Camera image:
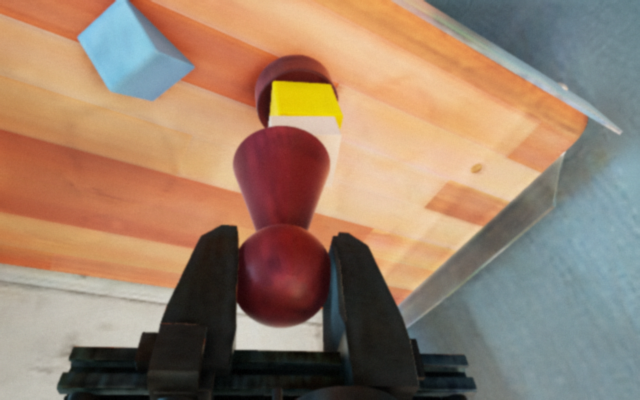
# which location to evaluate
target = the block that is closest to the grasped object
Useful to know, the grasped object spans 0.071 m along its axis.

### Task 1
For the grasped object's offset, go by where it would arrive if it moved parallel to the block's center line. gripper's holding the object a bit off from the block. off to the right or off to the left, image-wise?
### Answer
to the left
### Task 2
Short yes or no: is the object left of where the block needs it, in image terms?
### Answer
Yes
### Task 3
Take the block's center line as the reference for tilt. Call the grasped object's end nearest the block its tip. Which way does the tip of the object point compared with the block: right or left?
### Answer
Right
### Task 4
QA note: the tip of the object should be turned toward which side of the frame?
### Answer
Left
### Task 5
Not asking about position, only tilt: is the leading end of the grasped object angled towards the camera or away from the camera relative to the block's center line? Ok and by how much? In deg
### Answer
Away, 1°
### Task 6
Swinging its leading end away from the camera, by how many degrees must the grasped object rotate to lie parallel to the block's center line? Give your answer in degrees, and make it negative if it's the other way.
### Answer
-1
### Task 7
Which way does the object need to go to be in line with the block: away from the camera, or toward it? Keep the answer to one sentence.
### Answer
It needs to go away from the camera.
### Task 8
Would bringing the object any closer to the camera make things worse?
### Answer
Yes
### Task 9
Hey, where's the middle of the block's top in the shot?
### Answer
(304, 163)
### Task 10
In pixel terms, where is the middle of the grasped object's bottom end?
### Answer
(282, 165)
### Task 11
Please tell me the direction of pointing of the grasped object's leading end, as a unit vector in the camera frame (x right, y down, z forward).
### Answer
[-0.07, -0.69, 0.72]
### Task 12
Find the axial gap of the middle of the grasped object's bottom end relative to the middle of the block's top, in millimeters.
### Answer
2.4 mm
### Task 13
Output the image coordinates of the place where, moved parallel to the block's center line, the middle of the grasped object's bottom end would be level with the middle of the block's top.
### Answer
(281, 161)
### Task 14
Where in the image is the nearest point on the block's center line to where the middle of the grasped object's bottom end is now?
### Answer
(305, 166)
